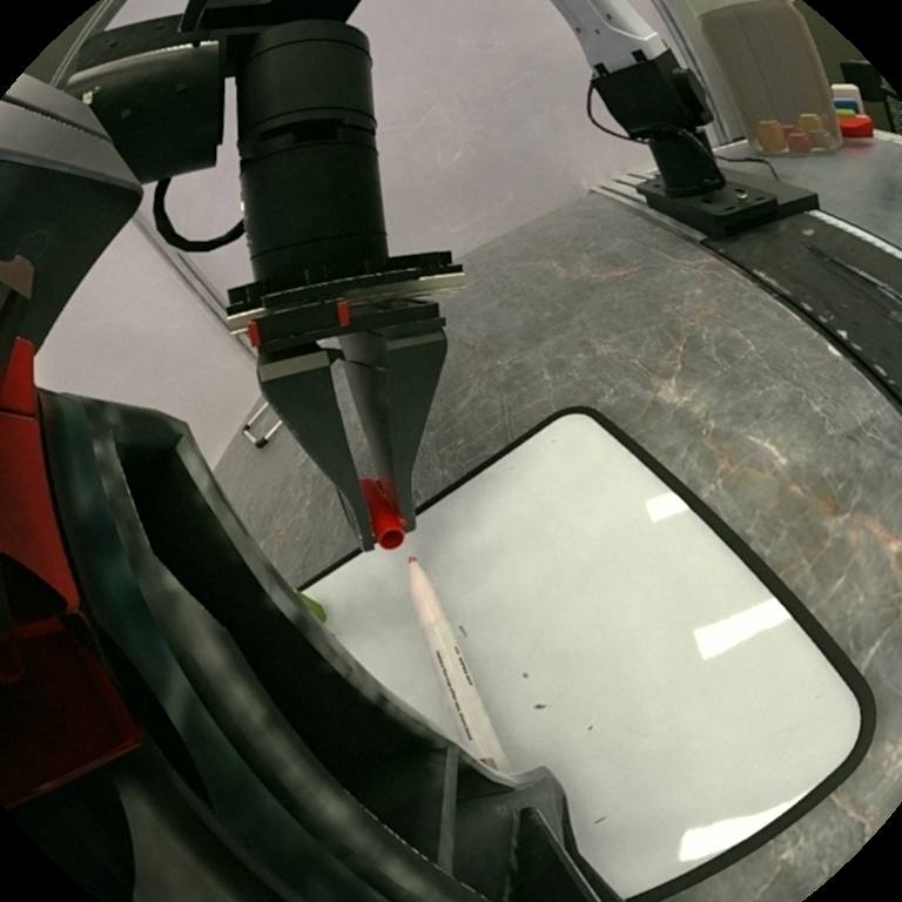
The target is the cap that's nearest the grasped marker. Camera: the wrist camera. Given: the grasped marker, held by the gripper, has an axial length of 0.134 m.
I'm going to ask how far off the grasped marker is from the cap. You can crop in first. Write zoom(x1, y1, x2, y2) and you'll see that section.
zoom(330, 500, 450, 620)
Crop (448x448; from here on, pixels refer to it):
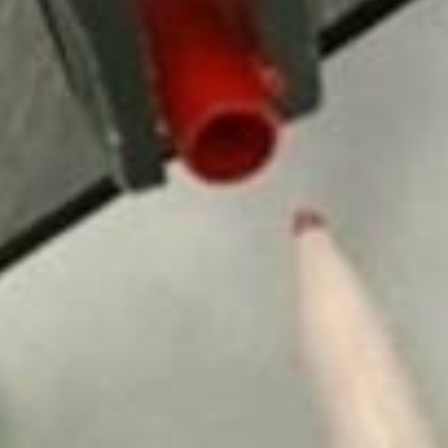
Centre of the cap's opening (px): (231, 146)
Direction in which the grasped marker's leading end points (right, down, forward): [-0.31, -0.54, 0.78]
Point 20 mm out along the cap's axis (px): (299, 274)
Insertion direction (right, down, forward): [-0.42, -0.41, 0.81]
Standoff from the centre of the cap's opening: 5.3 mm
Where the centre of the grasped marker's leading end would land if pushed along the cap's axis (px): (284, 179)
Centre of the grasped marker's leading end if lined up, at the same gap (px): (248, 178)
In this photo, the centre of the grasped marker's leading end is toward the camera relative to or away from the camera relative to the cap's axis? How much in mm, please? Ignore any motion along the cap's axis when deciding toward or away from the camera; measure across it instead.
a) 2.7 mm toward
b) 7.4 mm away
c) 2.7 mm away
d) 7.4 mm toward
b
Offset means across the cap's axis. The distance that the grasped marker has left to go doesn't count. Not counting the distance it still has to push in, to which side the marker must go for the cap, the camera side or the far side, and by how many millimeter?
To the camera side, 7.4 mm.
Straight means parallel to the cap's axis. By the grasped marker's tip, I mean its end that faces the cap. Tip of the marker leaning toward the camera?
Yes
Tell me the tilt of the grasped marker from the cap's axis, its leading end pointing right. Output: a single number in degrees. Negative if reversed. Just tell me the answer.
8
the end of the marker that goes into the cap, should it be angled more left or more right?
left
